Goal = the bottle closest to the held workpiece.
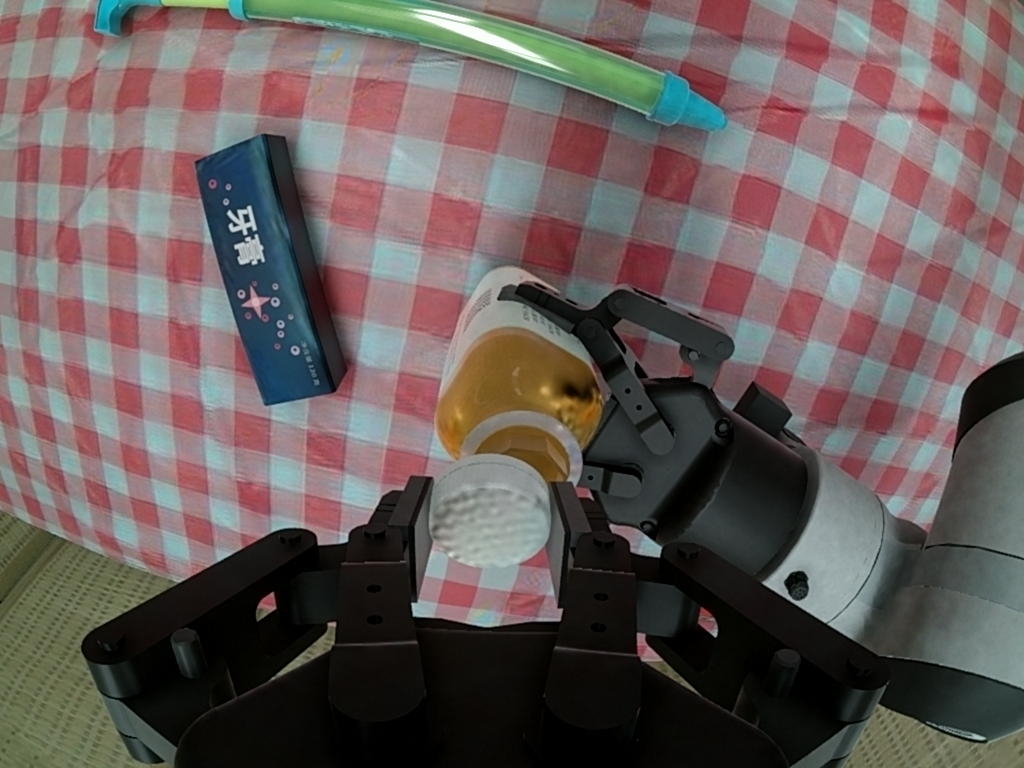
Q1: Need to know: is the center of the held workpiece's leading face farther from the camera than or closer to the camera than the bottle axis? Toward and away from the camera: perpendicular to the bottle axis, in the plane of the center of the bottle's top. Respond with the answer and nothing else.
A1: Closer
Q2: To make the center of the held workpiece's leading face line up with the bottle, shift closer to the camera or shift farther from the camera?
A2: Farther
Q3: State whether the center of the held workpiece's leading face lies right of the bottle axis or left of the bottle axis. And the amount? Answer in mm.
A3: Left, 9.6 mm
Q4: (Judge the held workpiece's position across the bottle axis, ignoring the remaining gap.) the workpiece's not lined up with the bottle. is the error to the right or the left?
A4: to the left
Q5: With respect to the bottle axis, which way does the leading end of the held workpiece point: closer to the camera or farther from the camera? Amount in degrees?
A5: Closer, 5°
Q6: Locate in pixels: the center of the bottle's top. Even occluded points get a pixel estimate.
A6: (521, 486)
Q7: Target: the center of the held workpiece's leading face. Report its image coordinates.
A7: (490, 499)
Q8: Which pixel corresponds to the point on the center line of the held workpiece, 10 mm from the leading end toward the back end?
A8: (489, 522)
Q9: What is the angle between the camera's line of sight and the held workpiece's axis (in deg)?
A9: 43°
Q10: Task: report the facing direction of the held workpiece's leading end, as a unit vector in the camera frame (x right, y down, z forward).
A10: [-0.01, -0.50, 0.87]
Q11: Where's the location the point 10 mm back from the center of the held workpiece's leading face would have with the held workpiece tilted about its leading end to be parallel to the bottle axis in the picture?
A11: (489, 520)
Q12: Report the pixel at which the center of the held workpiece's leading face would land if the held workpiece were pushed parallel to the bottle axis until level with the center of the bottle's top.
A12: (491, 481)
